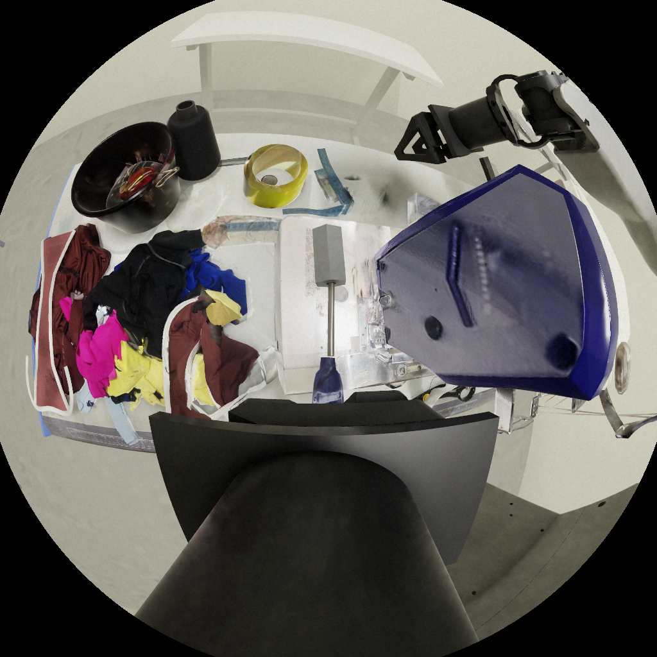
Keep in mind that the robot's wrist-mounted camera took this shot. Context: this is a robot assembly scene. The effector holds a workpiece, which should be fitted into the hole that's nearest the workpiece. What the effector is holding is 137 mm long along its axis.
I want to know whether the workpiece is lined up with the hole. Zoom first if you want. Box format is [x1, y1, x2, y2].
[290, 250, 390, 350]
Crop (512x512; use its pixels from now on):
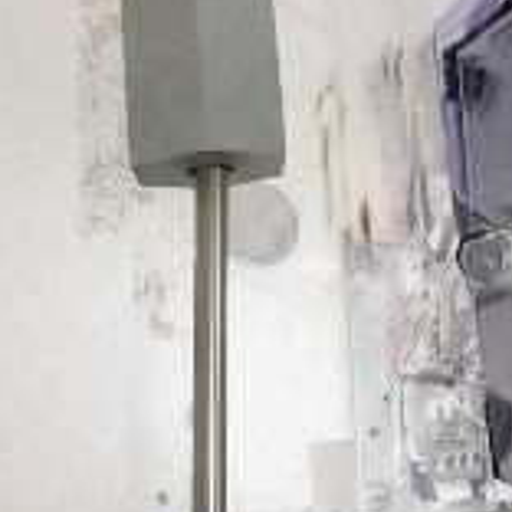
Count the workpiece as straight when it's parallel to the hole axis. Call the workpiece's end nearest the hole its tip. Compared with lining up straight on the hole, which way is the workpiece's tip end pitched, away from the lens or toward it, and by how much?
Away from the lens, 6°
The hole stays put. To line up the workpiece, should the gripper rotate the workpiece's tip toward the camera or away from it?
Rotate the tip 6° toward the camera.
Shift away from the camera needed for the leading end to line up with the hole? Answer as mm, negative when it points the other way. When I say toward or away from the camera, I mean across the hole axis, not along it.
2
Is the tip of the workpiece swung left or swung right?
It's swung right.
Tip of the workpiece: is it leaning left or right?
Right.
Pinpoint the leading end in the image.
[211, 170]
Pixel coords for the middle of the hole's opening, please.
[209, 171]
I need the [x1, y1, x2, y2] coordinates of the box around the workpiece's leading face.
[195, 164, 228, 176]
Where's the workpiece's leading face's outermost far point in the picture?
[212, 176]
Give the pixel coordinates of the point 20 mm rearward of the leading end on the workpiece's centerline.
[212, 308]
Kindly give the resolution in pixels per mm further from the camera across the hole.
1.7
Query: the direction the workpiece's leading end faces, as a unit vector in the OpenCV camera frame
[0.00, -0.99, 0.15]
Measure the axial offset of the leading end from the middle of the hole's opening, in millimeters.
1
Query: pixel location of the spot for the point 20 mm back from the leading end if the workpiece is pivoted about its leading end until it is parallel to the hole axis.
[221, 310]
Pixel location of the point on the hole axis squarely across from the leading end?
[209, 174]
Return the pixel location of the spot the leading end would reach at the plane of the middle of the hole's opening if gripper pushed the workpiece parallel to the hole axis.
[211, 167]
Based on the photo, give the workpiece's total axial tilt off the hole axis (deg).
7
